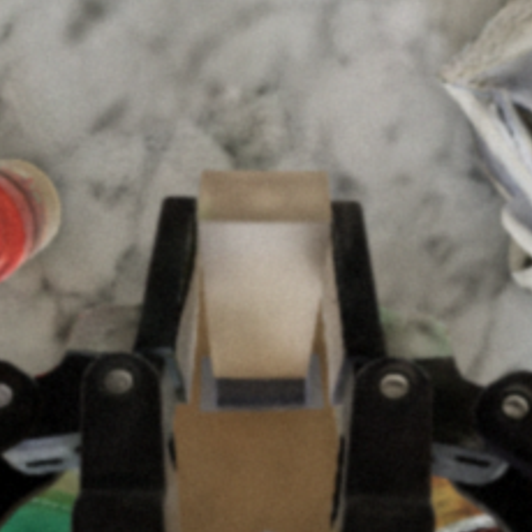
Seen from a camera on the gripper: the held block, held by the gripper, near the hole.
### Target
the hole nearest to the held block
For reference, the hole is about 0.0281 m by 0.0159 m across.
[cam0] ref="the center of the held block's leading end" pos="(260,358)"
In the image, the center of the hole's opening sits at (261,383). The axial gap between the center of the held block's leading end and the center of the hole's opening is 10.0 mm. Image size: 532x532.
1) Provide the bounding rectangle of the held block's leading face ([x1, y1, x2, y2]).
[213, 337, 306, 378]

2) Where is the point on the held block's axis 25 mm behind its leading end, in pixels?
(261,317)

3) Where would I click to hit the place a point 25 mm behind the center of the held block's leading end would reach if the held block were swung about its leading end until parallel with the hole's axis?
(258,307)

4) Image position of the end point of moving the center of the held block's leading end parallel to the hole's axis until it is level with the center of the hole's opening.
(260,375)

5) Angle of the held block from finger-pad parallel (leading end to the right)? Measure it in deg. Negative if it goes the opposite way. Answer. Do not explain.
0

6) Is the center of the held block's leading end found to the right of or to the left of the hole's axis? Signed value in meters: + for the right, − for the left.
0.000

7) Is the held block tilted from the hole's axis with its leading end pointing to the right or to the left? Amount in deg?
1 degree left

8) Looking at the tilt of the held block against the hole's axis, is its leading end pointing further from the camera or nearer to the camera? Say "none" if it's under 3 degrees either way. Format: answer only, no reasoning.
further

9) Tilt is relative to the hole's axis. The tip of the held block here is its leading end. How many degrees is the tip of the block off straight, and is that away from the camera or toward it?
8°, away from the camera
